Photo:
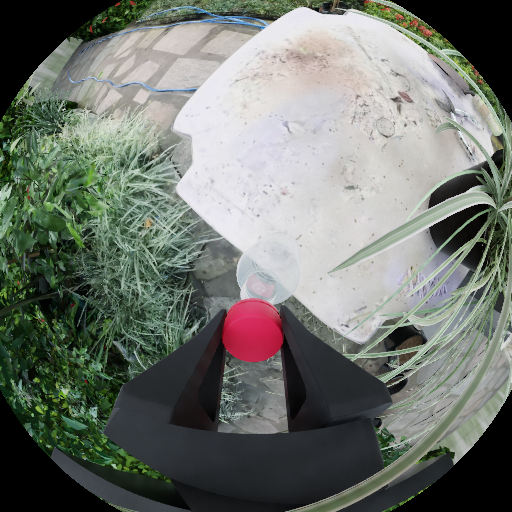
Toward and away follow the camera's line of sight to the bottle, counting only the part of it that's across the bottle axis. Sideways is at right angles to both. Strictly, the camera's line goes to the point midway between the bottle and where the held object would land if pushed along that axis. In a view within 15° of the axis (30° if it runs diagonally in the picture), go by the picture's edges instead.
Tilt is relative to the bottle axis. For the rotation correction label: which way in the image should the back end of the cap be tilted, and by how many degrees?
Left, 10°
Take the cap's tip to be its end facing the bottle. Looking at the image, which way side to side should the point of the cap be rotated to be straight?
Right
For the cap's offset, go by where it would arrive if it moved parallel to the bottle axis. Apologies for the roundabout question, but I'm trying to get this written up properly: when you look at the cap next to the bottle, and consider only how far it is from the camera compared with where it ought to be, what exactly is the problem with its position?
It's too far from the camera
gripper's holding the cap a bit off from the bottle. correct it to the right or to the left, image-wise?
to the left
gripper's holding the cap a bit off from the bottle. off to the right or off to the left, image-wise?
to the right
